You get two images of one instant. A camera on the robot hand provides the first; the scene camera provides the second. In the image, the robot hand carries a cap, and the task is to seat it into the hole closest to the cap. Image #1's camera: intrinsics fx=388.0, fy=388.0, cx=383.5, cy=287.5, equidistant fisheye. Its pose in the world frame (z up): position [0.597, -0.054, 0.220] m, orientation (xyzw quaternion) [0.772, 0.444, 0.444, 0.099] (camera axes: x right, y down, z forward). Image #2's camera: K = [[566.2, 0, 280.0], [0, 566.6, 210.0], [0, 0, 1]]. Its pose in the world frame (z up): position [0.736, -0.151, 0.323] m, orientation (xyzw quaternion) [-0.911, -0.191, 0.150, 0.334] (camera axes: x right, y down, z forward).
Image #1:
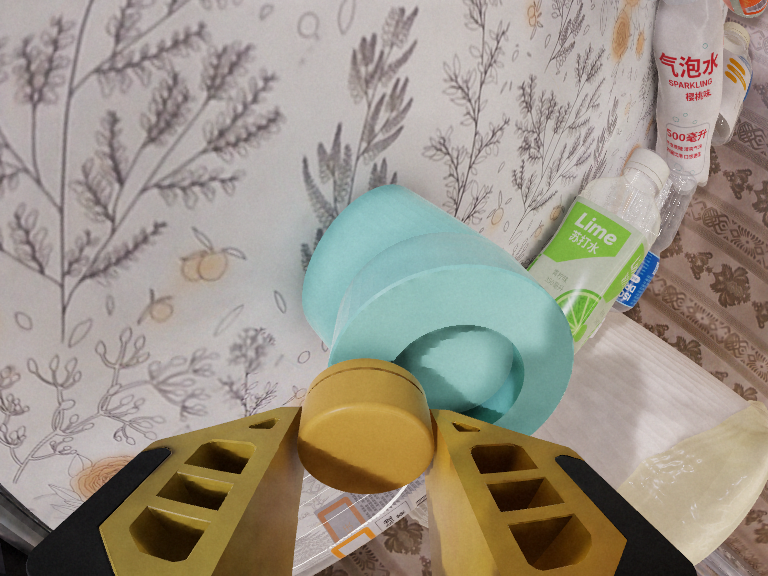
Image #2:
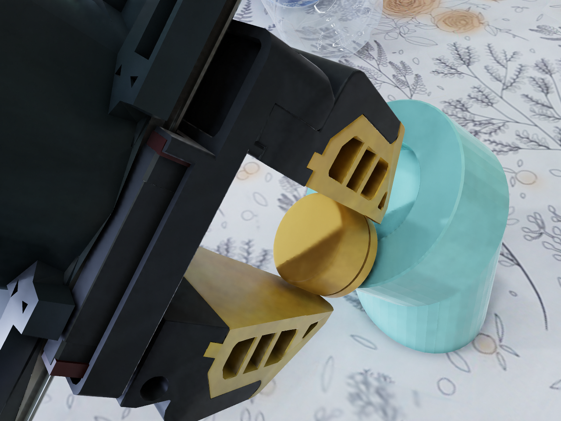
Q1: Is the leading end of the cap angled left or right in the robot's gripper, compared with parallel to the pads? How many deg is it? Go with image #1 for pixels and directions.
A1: Left, 2°

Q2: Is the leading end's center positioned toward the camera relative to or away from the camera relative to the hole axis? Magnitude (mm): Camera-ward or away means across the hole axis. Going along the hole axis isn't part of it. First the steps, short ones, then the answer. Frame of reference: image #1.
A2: Image #1: leading end at (365, 407), hole at (456, 387)
Image #2: leading end at (340, 252), hole at (373, 189)
Let g be the gap along the axis, d the offset away from image #1's camera, and s the offset to the right in image #1
s ≈ -22.7 mm
In image #1 it looks -1.1 mm out along the axis: 0.64 g + 0.76 d + 0.14 s = -1.1
In image #2 it looks -0.6 mm out along the axis: 0.71 g - 0.7 d + 0.12 s = -0.6
Solving: g = 3.1 mm, d = 0.1 mm
So: Away, 0.1 mm

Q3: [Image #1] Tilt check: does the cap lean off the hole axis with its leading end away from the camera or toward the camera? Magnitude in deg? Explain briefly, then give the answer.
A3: If it were straight, the cap would be seen about 41° from end-on
It's seen about 41° from end-on
Its tail end leans 41 - 41 = 0°
So: 0°
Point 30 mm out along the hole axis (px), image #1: (481, 481)
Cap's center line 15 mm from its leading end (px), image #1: (365, 452)
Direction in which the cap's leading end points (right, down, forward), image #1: [-0.04, -0.40, 0.92]
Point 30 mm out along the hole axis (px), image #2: (308, 154)
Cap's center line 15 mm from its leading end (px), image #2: (308, 238)
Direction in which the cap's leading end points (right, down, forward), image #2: [0.71, 0.33, 0.62]
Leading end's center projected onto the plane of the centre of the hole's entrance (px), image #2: (346, 255)
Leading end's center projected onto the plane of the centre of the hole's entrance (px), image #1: (365, 399)

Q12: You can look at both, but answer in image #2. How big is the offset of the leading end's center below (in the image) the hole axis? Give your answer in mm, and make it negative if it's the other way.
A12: 22.6

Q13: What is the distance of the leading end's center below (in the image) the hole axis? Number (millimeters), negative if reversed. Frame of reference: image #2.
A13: 22.6
